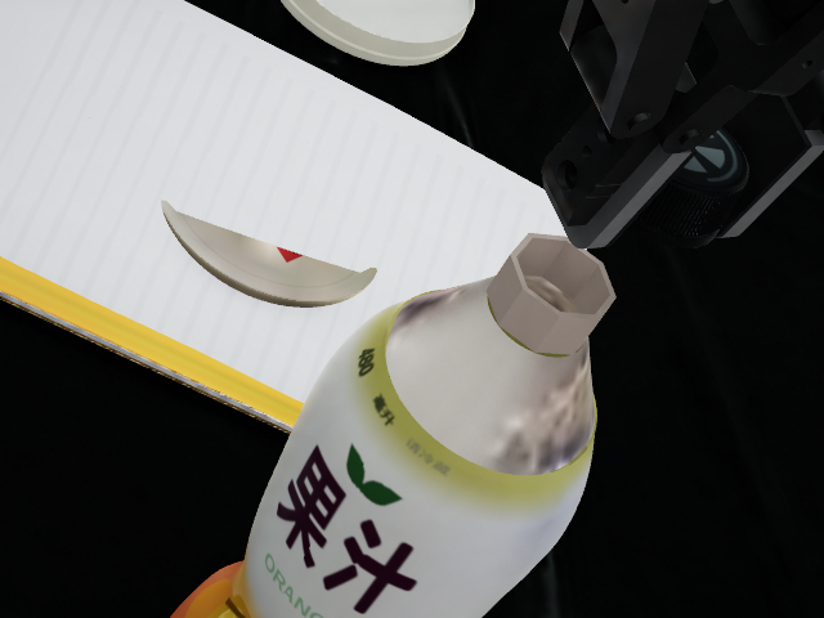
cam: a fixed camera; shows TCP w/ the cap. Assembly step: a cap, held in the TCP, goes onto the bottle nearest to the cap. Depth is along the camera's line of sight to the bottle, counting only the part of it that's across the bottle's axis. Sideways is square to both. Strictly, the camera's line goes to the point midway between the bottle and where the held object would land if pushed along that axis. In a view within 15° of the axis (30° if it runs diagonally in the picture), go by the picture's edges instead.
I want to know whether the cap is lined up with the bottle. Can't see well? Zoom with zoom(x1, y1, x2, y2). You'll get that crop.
zoom(510, 50, 800, 340)
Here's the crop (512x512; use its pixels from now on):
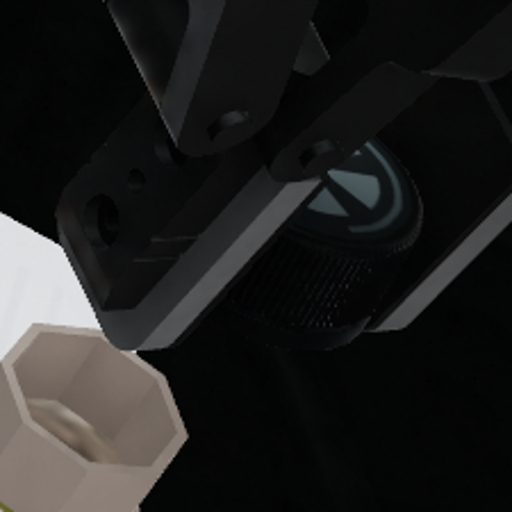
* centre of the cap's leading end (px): (250, 262)
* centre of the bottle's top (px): (95, 398)
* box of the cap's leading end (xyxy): [132, 175, 368, 351]
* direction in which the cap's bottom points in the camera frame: [-0.37, 0.71, 0.60]
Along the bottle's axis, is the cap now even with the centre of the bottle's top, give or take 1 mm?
no
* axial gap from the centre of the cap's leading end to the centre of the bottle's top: 26 mm
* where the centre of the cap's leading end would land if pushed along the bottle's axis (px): (152, 401)
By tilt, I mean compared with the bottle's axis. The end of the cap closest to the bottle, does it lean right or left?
It leans right.
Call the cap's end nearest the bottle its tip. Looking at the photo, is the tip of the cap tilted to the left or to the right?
To the right.
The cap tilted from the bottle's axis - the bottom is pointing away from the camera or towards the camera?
towards
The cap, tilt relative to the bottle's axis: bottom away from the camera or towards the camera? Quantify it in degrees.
4° towards
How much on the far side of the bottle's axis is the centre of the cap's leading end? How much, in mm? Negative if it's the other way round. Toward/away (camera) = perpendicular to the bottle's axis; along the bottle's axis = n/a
6
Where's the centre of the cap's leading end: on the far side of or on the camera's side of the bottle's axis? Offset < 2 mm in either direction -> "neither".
far side
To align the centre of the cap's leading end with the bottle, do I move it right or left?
left
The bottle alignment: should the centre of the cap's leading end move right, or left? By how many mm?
6 mm left
